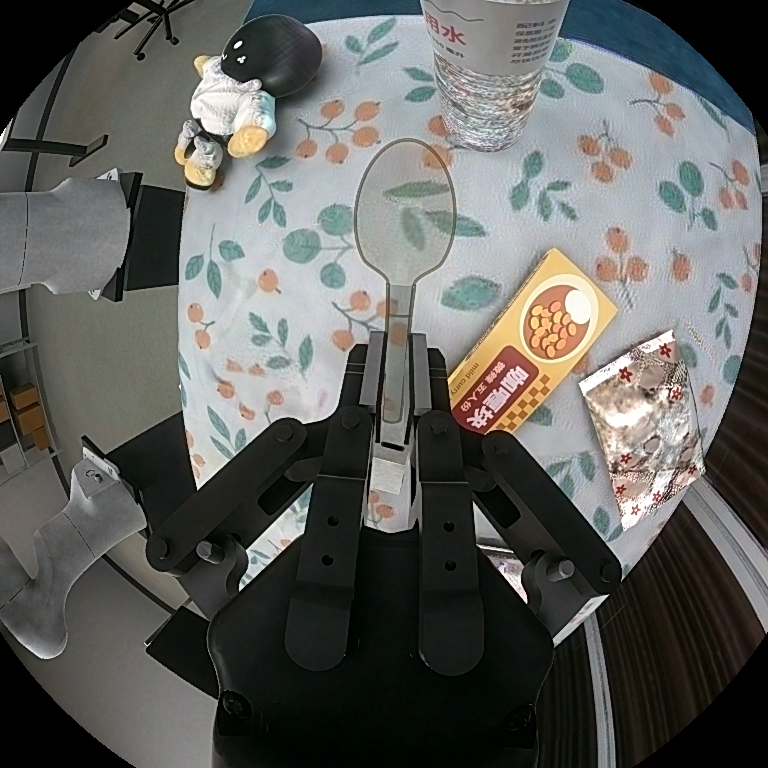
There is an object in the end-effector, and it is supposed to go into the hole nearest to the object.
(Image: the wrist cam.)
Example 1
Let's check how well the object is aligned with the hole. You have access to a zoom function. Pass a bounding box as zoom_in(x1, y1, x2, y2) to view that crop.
zoom_in(360, 370, 460, 470)
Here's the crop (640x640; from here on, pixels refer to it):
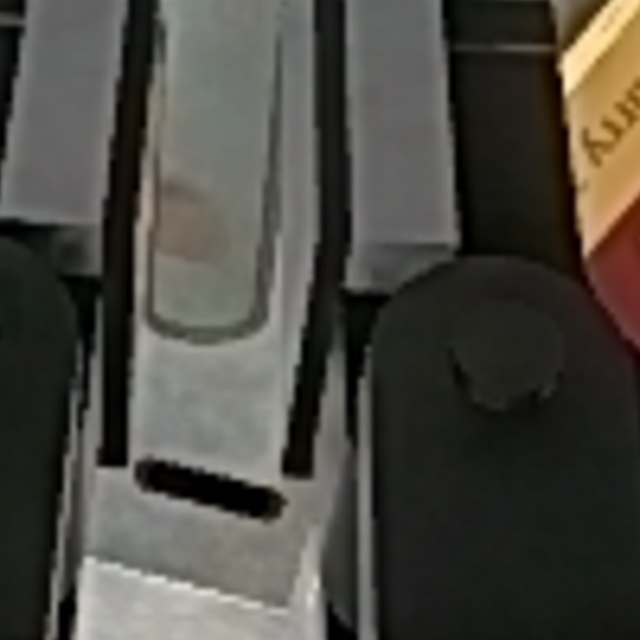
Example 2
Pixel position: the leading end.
[200, 339]
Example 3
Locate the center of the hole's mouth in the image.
[209, 489]
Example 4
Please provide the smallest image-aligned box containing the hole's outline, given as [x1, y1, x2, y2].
[146, 463, 272, 514]
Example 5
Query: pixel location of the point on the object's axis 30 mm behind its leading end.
[216, 119]
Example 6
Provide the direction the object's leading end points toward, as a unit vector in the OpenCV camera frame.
[-0.02, 0.62, 0.79]
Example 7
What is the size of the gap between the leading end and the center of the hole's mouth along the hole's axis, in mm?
22.3 mm
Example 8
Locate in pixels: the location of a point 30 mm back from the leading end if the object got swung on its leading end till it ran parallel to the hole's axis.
[220, 112]
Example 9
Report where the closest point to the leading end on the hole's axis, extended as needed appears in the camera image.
[223, 361]
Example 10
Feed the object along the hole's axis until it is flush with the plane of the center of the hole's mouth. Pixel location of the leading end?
[188, 469]
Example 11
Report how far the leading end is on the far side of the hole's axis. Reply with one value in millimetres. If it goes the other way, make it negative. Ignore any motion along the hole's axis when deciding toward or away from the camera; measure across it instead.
1.8
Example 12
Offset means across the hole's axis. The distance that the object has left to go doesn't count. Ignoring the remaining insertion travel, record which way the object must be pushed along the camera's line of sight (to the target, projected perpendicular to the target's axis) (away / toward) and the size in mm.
Toward, 1.8 mm
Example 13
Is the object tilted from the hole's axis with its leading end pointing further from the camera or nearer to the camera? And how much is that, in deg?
Further, 1.4°
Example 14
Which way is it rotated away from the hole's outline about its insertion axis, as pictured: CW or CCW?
CCW
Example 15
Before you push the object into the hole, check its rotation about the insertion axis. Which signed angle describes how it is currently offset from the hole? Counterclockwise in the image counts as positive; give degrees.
+13.3°
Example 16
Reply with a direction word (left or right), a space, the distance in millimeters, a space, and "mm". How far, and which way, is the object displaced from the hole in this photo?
left 2.0 mm
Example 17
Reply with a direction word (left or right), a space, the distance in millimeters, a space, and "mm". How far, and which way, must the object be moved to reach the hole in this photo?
right 2.0 mm
